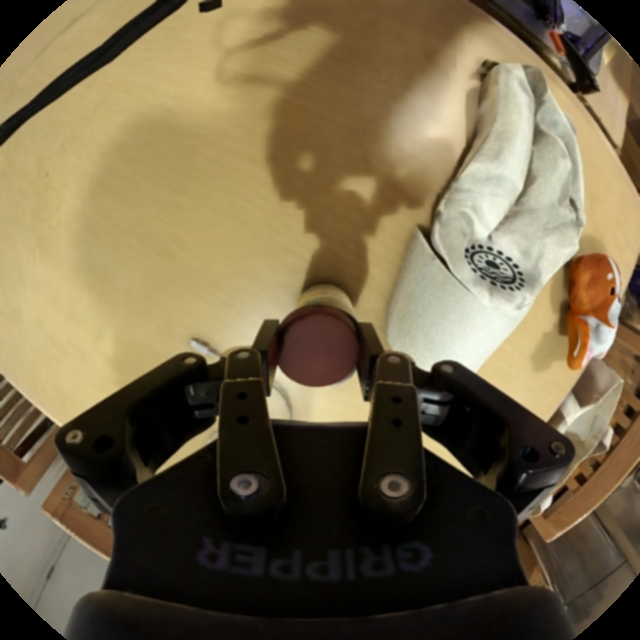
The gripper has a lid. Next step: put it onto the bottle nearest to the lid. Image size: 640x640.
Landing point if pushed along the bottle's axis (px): [316, 334]
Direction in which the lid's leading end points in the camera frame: [-0.02, -0.41, 0.91]
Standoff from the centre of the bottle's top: 9.7 mm
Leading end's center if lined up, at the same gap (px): [329, 369]
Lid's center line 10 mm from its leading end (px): [316, 352]
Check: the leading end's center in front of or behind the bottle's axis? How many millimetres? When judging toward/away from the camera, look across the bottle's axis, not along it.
16.2 mm in front
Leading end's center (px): [316, 342]
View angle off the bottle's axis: 28.7°
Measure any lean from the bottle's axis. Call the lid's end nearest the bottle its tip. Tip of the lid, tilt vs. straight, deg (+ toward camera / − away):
3.7°
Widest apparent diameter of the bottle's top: 62 px
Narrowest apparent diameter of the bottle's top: 54 px
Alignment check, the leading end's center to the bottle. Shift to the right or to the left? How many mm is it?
5.7 mm right
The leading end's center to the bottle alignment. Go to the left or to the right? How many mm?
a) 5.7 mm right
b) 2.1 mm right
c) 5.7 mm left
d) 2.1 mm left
a
